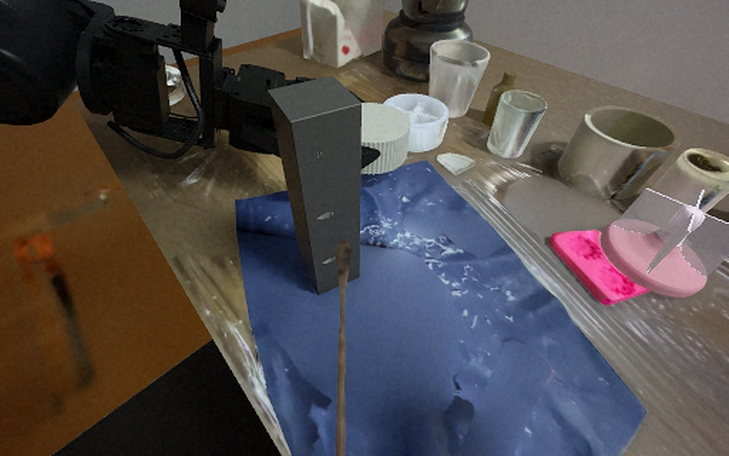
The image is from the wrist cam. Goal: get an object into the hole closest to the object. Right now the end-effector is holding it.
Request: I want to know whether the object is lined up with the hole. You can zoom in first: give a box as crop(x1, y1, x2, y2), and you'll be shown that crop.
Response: crop(270, 160, 420, 310)
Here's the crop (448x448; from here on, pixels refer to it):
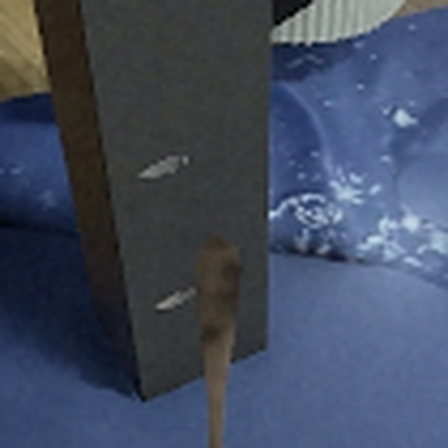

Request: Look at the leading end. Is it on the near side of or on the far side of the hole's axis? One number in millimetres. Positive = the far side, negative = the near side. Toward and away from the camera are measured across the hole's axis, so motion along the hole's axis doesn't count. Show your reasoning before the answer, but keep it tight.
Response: Leading end at [218, 235], hole at [164, 167]
Gap along the axis ≈ 30.7 mm
Pushed straight in, it lands at [159, 146]
Its miss has a component of 19.7 px to the near side
Scale that way ≈ 2.81 px/mm
Offset = 19.7 / 2.81 = 7.0 mm
Final answer: -7.0

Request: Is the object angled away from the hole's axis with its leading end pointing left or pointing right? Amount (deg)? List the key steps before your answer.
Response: Leading end at [218, 235]
30 mm back along its center line: [217, 350]
If it were straight, that would be at [285, 336]
The difference has a component of 64.0 px left
At about 5.1 px/mm, that's 64.0 / 5.1 = 12.5 mm
Its rear end leans asin(12.5 / 30) = 25° that way, so its leading end points right
Final answer: 25° right

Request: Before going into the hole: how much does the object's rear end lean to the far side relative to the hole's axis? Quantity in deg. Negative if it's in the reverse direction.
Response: -10

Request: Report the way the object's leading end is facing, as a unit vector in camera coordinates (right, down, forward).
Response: [-0.03, -0.73, 0.68]

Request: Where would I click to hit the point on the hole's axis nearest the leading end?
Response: [222, 255]
